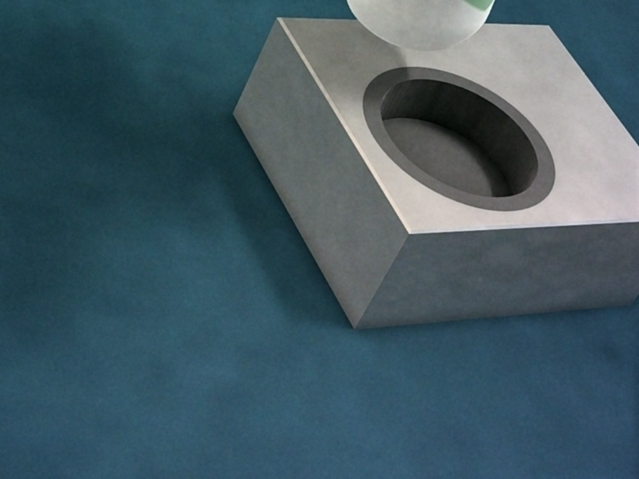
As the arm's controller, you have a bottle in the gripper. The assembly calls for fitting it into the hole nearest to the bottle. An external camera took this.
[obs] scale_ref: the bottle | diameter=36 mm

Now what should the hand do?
Swing the bottle's tail end 5° to the right and 3° toward the viewer, pivoting on its lower end. Move the bottle 25 mm to the right and 13 mm toward the viewer. Then guide it straight in.
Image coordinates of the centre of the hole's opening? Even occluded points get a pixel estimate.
x=460, y=136
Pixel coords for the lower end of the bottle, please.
x=399, y=28
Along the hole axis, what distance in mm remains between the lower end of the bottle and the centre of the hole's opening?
10 mm
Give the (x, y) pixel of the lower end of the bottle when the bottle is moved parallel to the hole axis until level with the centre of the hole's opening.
x=382, y=61
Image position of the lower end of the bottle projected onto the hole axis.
x=479, y=103
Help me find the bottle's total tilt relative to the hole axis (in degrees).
6
